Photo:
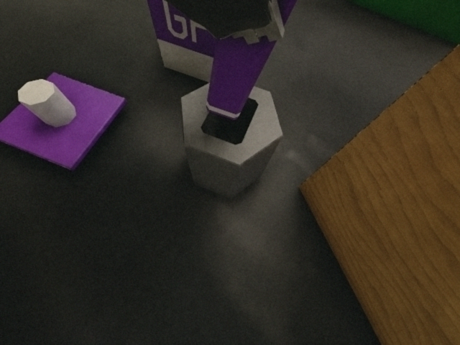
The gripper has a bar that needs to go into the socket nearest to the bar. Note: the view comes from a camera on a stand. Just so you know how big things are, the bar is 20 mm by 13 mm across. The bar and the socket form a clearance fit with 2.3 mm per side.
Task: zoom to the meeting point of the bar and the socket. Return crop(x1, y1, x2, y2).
crop(110, 10, 350, 250)
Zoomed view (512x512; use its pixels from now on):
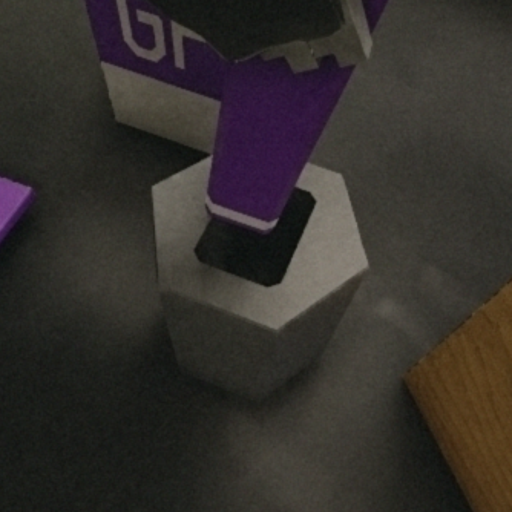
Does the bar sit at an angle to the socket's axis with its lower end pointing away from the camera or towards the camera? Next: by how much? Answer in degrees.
away, 11°
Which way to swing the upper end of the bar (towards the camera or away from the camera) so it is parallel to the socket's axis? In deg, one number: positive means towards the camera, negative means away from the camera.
-11
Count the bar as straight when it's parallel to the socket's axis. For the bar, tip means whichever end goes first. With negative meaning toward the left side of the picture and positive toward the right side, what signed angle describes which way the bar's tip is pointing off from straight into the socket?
-8°
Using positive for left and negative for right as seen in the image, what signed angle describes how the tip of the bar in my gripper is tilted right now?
8°
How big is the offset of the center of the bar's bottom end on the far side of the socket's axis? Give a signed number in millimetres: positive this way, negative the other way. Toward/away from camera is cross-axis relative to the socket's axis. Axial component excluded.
5.9
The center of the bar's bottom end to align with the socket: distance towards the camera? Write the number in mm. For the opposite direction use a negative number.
5.9
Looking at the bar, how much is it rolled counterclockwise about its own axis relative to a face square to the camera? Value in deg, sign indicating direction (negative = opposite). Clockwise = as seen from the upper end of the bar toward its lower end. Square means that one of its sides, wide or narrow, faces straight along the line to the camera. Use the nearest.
1
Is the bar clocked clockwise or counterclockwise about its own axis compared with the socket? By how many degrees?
counterclockwise, 8°
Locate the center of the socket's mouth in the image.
(257, 225)
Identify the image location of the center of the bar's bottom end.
(249, 183)
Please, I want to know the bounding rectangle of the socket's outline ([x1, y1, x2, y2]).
[189, 166, 319, 291]
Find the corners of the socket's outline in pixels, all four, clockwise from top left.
(239, 166), (319, 195), (277, 291), (189, 257)
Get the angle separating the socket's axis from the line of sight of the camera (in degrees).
39°
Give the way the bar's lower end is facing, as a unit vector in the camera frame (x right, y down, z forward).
[-0.19, 0.19, 0.96]
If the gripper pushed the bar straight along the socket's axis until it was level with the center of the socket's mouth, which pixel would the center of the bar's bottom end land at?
(248, 200)
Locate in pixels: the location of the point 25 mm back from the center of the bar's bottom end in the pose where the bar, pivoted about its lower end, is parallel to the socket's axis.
(259, 50)
